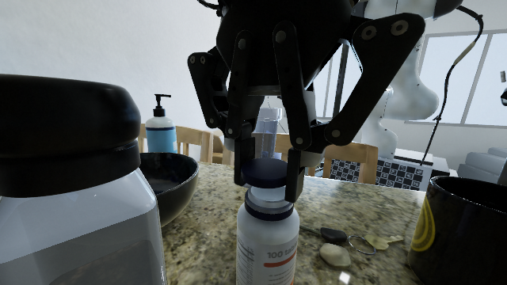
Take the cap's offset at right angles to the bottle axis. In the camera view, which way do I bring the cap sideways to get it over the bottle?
To the right
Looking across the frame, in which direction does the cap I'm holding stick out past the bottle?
To the left.
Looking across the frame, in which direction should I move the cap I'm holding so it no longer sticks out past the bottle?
To the right.
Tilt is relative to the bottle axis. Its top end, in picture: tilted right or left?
left
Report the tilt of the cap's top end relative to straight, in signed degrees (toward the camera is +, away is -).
+4°
